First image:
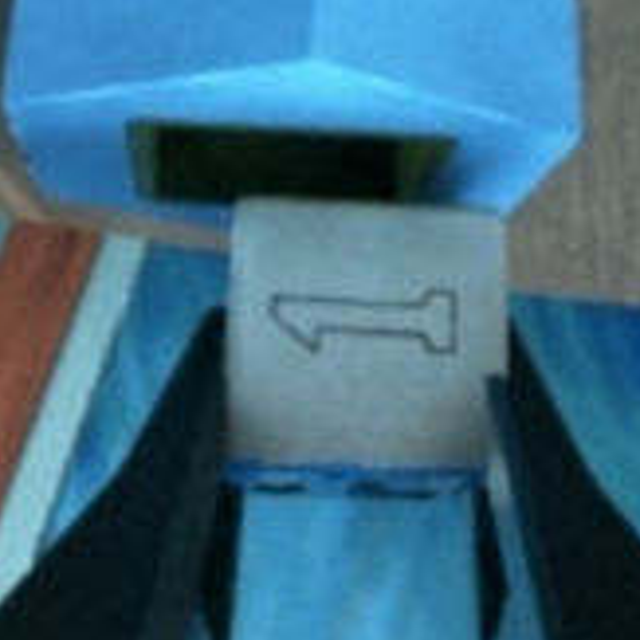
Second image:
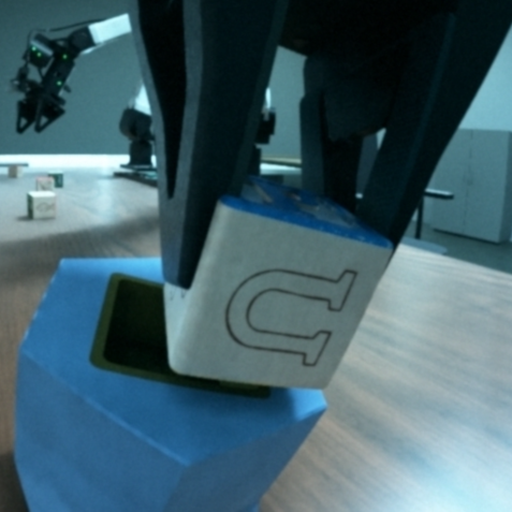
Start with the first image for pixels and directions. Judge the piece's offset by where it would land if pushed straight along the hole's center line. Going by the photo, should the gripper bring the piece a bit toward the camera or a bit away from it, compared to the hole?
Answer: A bit toward the camera, 8.1 mm.

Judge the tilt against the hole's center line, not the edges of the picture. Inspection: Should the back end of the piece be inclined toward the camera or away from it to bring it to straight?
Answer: The back end should be inclined 4.2° away from the camera.

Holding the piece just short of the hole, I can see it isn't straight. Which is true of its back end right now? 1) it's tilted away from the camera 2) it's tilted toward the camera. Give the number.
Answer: 2

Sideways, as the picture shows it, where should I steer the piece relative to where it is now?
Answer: Further left

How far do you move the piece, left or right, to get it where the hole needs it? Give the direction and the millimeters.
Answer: 9.4 mm left
